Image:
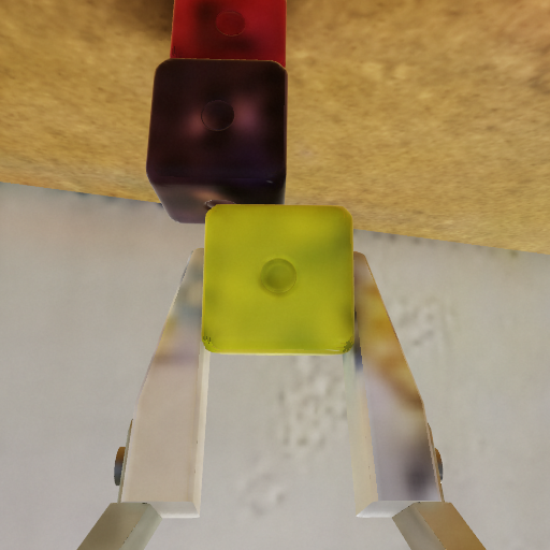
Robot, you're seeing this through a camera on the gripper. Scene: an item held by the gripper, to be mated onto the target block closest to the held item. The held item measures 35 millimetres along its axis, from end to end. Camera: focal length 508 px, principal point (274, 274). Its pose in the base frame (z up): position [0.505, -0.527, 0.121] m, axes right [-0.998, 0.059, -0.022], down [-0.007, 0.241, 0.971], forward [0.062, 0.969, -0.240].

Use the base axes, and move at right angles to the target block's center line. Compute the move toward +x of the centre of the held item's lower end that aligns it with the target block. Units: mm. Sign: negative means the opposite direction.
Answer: 16.3
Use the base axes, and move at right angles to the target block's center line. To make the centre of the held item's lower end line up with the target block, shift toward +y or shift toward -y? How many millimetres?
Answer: +y, 2.7 mm
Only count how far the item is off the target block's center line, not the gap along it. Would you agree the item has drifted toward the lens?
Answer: Yes
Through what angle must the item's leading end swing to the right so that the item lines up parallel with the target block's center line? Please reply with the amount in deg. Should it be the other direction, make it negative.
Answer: 0.9
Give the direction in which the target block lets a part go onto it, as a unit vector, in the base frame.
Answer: [0.00, 0.00, -1.00]
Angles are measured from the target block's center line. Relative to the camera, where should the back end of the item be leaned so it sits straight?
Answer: Toward the camera
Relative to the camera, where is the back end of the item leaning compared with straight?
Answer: Away from the camera
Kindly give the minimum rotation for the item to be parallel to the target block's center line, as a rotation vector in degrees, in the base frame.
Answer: [4, 0, 0]
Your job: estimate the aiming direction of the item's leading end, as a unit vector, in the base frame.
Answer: [0.01, -0.07, -1.00]
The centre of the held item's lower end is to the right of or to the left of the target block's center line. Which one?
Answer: right
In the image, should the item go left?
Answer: Yes
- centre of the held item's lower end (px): (278, 221)
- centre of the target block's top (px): (221, 206)
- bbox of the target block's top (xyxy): [145, 179, 283, 228]
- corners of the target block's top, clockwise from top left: (145, 179), (283, 182), (281, 228), (171, 225)
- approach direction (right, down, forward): [0.02, -0.97, 0.24]
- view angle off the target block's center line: 68.7°
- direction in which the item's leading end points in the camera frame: [0.01, -0.99, 0.17]
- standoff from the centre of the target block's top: 5.4 mm
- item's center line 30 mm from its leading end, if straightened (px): (276, 332)
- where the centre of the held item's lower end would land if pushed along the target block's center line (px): (279, 202)
